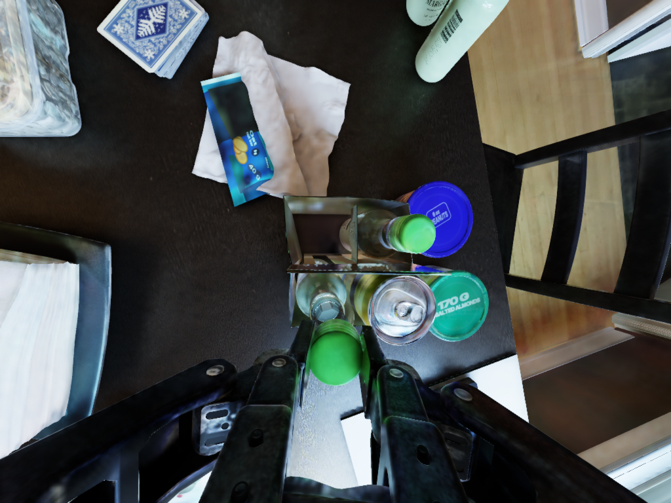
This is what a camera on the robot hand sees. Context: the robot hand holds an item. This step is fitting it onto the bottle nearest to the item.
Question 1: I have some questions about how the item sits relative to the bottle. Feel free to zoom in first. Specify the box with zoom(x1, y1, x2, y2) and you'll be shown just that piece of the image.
zoom(270, 290, 380, 400)
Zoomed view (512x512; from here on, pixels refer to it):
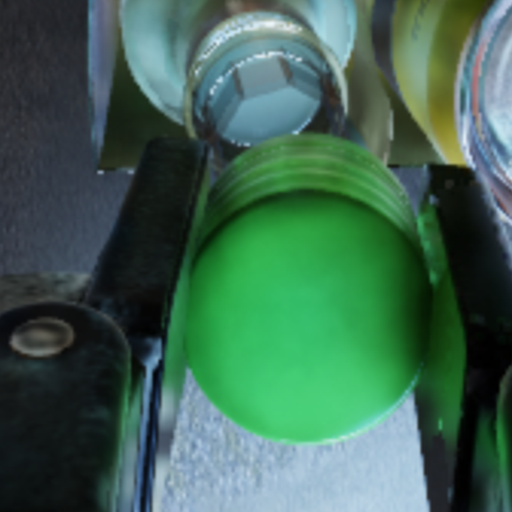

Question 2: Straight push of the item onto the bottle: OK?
No. Tilt the item's tail end 7° right and 7° farther from the camera, pivoting on its leading end. Move the item 2.2 mm closer to the camera. Then slide it straight on.

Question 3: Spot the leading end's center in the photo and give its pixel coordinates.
(306, 242)

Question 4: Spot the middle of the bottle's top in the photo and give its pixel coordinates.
(282, 151)

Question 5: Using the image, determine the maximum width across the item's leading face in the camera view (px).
223 px

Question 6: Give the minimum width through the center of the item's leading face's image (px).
221 px

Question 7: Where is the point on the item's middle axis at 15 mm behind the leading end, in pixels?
(307, 306)

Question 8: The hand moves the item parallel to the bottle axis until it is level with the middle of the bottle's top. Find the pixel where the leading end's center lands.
(283, 167)

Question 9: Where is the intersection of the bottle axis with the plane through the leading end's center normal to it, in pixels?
(304, 224)
